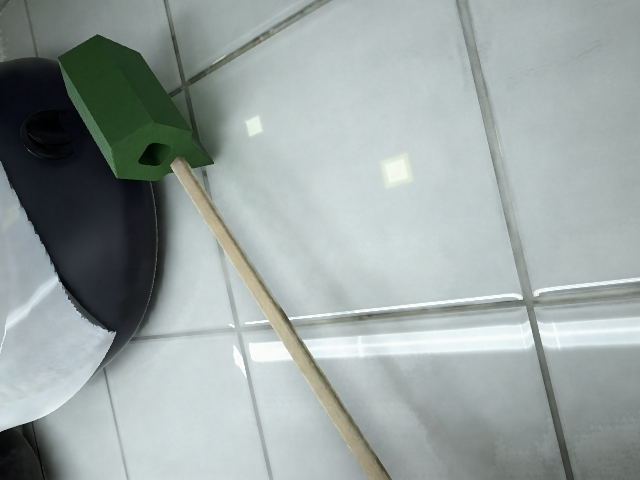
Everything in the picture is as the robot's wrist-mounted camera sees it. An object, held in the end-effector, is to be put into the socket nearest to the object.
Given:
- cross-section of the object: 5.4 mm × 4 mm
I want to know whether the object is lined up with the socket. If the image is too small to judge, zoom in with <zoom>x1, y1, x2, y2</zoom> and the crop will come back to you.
<zoom>130, 110, 230, 210</zoom>
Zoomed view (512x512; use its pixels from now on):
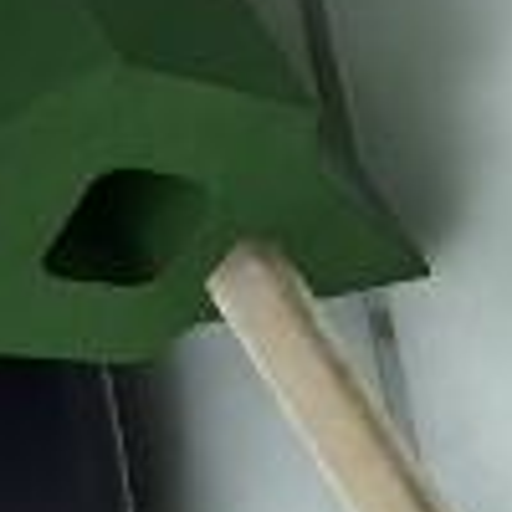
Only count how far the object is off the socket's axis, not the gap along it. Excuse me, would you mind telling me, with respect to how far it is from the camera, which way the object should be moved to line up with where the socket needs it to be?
Nearer the camera
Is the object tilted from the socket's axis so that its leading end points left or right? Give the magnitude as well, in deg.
0°
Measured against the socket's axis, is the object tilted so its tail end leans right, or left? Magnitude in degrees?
0°
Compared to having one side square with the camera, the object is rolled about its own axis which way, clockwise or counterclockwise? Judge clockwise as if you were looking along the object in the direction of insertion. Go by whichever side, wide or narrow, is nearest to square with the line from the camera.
counterclockwise
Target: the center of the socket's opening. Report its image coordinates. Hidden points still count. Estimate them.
(129, 229)
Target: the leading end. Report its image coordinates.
(244, 267)
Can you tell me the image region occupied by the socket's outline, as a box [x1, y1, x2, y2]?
[30, 161, 225, 289]
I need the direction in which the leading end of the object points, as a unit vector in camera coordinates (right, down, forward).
[-0.57, -0.79, 0.21]
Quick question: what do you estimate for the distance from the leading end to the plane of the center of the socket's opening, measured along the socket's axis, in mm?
4.4 mm
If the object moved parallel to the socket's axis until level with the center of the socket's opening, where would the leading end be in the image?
(215, 222)
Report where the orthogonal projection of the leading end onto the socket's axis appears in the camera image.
(158, 276)
